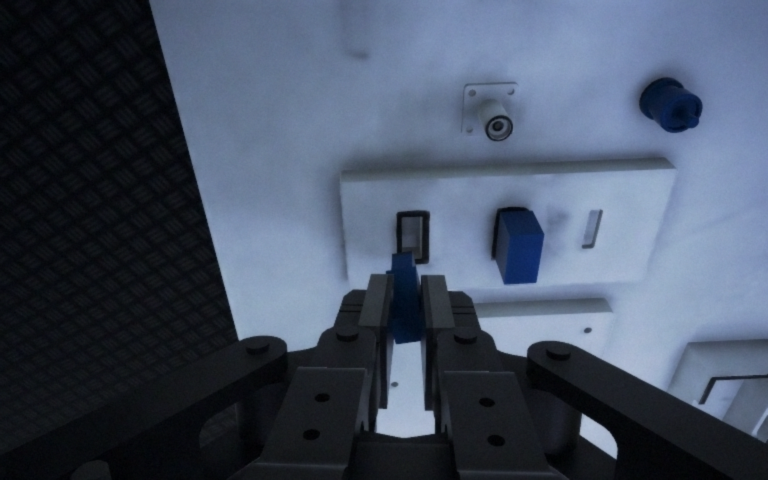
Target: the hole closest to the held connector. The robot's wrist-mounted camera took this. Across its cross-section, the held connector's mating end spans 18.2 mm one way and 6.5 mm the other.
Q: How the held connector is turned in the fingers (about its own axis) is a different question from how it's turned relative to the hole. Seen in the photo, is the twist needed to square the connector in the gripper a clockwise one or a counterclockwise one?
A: It's a clockwise twist.

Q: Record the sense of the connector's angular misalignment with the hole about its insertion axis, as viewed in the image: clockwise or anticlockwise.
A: anticlockwise

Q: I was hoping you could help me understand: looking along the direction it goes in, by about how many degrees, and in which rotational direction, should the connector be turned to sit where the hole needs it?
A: 11° clockwise

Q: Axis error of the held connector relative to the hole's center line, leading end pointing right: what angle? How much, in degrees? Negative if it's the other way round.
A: +4

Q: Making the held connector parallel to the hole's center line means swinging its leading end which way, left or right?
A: Left

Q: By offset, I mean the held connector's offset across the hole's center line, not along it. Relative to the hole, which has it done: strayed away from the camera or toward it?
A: toward

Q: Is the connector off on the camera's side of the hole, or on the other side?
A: the camera's side
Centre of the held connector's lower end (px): [407, 274]
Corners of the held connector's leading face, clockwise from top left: [392, 253], [412, 250], [422, 294], [403, 297]
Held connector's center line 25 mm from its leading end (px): [407, 328]
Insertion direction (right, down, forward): [-0.03, -0.57, 0.82]
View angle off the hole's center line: 35°
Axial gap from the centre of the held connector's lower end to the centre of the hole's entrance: 24 mm
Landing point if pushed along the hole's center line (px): [403, 232]
